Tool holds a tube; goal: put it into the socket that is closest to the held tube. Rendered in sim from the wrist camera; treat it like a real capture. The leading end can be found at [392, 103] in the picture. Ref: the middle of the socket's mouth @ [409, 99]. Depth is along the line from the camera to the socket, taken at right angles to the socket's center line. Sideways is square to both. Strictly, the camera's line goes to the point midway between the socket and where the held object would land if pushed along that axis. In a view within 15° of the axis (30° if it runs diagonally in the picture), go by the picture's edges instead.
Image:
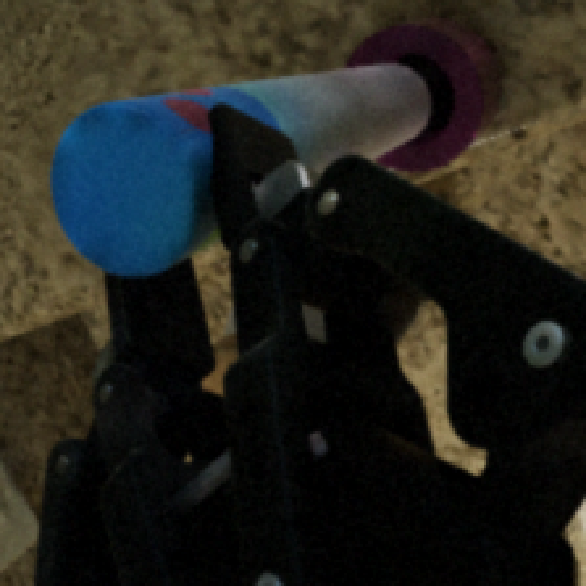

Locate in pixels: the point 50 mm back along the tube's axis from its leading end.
[359, 115]
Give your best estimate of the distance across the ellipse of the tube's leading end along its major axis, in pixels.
80 px
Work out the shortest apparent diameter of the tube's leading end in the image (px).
77 px
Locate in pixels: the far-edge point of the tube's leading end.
[358, 121]
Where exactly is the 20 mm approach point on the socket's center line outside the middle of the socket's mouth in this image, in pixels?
[395, 107]
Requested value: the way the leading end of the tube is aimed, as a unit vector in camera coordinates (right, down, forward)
[0.28, -0.15, 0.95]
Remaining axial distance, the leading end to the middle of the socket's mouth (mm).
Hard to tell at this size: about 0 to 12 mm. A closer look would help.
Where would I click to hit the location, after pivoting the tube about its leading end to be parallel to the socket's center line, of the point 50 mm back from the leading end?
[352, 124]
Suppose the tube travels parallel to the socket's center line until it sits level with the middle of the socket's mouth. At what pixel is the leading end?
[396, 101]
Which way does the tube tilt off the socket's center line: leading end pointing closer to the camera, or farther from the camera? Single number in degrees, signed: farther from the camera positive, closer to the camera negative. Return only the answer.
5
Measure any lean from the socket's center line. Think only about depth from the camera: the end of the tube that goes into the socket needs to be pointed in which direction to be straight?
Toward the camera
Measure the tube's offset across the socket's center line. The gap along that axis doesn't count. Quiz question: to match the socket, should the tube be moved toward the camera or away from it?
Toward it
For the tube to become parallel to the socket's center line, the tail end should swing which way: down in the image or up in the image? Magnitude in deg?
Down, 2°
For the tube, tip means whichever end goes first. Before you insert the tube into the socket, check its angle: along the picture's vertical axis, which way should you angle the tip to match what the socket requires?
Up
